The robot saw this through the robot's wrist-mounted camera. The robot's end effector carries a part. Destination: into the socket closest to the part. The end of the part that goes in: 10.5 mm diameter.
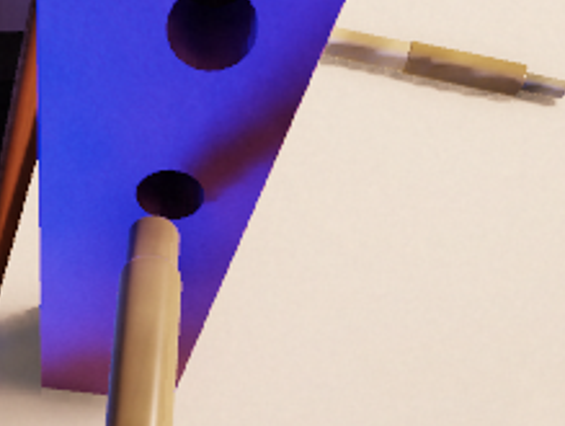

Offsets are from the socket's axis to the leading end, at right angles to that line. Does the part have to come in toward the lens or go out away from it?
in
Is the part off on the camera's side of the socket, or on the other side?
the other side
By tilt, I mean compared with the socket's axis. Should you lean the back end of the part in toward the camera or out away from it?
away
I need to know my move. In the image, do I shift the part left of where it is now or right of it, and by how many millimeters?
Right of it, 2.4 mm
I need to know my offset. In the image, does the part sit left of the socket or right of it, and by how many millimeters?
Left of it, 2.4 mm
